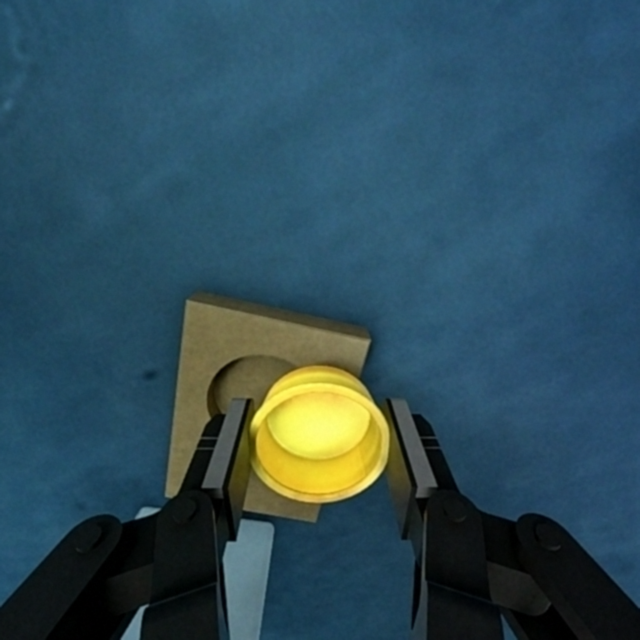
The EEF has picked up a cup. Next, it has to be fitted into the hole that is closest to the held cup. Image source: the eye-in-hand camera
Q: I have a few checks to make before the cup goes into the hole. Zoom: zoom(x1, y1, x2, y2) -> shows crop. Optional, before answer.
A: zoom(170, 180, 560, 570)
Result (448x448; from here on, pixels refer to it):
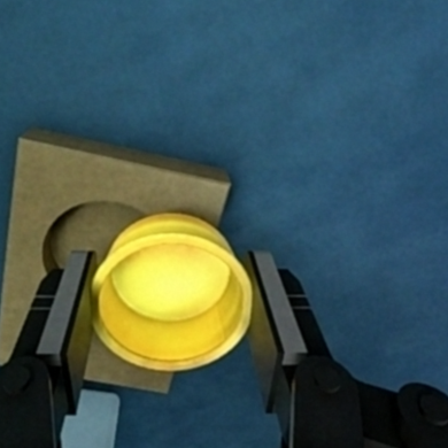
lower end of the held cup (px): (170, 268)
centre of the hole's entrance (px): (106, 258)
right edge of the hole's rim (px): (170, 266)
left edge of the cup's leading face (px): (107, 261)
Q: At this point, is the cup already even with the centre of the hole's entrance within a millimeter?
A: no
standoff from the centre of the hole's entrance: 12.8 mm
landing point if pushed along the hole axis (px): (170, 247)
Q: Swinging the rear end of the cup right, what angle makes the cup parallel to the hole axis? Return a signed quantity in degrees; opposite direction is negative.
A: -1
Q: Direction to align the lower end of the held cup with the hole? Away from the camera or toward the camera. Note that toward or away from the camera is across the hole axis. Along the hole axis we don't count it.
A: away
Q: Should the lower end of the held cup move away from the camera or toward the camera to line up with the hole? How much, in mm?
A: 7.9 mm away
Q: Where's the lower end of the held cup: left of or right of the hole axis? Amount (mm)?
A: 22.3 mm right
